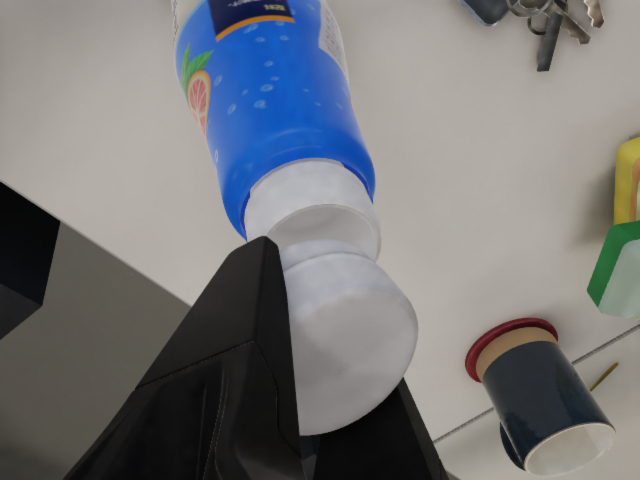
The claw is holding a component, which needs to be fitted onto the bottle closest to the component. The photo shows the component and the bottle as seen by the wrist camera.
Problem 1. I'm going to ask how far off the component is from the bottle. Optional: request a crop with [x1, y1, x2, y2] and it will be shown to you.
[90, 110, 420, 440]
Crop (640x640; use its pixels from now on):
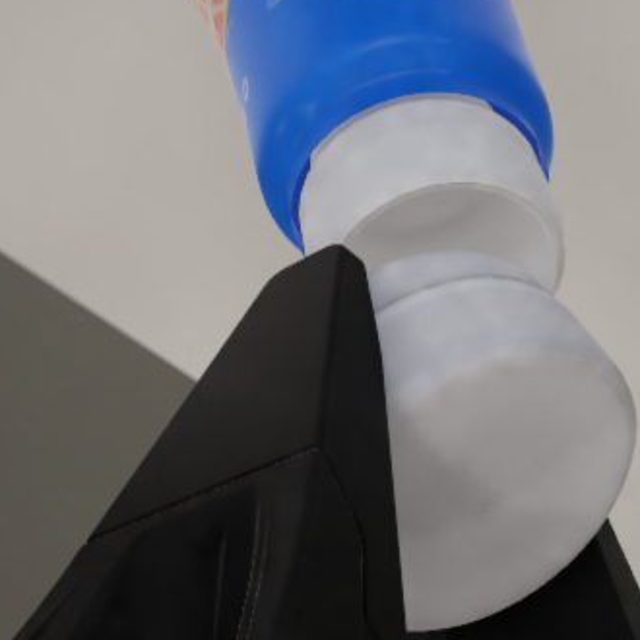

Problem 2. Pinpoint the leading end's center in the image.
(412, 394)

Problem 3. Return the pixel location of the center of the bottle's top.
(444, 278)

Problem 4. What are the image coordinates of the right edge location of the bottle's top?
(565, 245)

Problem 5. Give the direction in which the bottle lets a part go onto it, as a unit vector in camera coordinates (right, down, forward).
[-0.20, -0.63, 0.75]

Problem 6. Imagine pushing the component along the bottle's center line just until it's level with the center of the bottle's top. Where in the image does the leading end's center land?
(390, 307)

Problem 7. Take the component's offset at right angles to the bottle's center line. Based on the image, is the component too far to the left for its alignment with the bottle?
Yes

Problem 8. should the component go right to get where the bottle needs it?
yes

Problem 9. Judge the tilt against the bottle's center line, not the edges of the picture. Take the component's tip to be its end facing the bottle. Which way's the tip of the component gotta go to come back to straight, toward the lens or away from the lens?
Toward

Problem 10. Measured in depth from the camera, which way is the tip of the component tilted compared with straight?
Away from the camera

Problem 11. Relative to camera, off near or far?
Far

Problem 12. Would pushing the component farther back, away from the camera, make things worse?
Yes
